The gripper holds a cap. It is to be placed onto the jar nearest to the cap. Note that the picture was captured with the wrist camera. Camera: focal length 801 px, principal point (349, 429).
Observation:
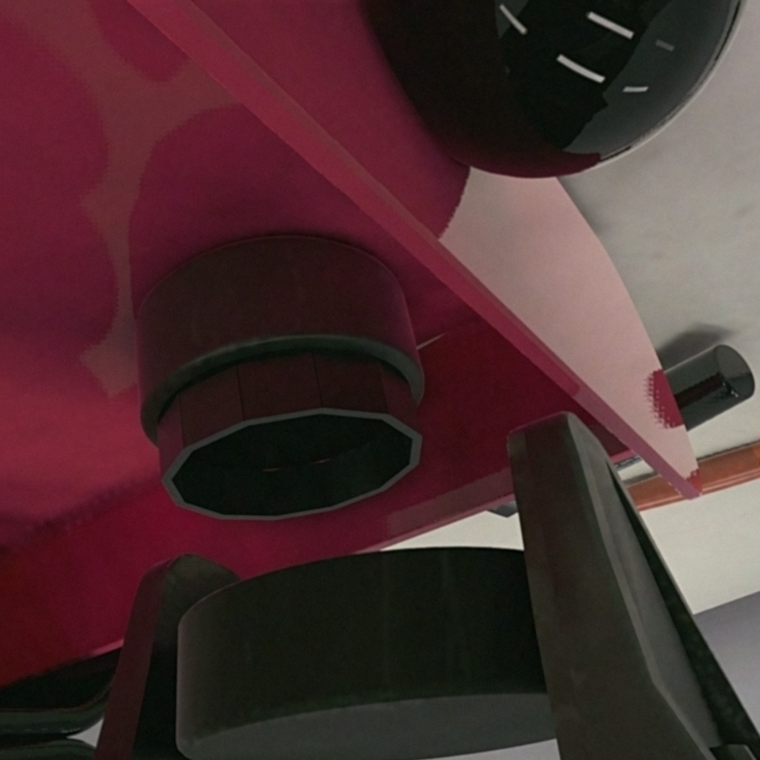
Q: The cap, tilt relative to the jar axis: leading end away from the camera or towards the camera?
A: away

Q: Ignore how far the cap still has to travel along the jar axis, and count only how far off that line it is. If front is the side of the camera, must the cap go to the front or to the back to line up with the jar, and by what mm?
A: To the back, 25.3 mm.

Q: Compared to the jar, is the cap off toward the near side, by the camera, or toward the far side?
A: Toward the near side, 25.3 mm.

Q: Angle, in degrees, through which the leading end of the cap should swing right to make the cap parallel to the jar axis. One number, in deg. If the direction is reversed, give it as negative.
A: -5

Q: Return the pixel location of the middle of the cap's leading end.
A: (390, 617)

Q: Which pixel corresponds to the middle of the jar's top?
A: (295, 471)

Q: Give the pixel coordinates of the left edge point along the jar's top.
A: (165, 494)

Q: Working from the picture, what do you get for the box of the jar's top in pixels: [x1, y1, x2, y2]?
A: [161, 408, 420, 519]

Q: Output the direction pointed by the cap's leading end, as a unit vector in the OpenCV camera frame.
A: [-0.08, -0.87, 0.48]

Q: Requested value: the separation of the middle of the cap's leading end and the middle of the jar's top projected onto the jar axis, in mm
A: 30.7 mm

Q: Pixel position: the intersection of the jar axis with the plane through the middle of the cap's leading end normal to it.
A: (326, 667)

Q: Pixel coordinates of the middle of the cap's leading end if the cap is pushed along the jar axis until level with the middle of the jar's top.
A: (345, 385)

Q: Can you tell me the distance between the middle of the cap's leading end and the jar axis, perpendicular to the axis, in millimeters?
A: 26.9 mm

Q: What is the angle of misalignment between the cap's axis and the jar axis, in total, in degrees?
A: 6°
